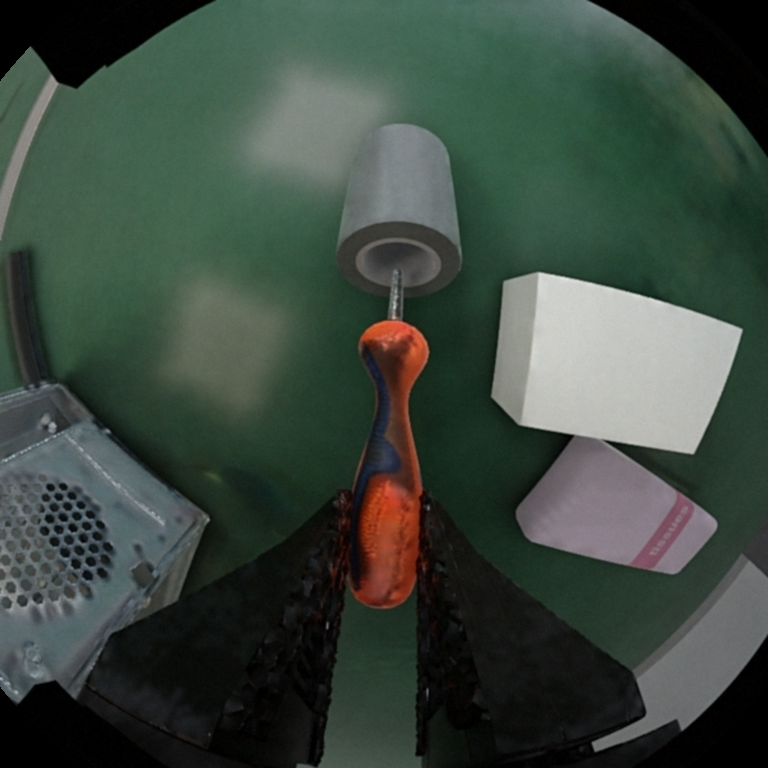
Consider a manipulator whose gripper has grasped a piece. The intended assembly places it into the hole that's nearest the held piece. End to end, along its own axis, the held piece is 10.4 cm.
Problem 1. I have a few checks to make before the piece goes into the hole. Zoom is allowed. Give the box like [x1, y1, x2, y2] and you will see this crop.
[200, 170, 530, 500]
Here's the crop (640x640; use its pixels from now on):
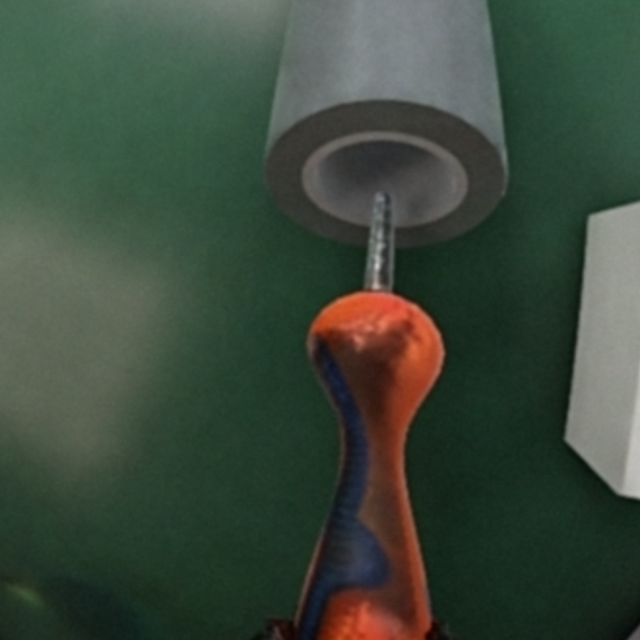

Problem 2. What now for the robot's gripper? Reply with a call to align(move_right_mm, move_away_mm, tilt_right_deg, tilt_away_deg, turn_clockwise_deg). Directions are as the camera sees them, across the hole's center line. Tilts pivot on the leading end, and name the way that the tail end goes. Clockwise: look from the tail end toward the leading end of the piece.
align(0.0, -2.5, 1, -15, 0)
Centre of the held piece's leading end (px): (384, 195)
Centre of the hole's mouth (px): (384, 184)
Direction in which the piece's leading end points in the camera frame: [0.05, -1.00, 0.06]

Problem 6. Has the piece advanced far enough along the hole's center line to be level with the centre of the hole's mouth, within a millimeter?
Yes
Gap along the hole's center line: 0.3 mm
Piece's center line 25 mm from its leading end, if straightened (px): (379, 338)
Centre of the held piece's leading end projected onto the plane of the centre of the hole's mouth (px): (384, 194)
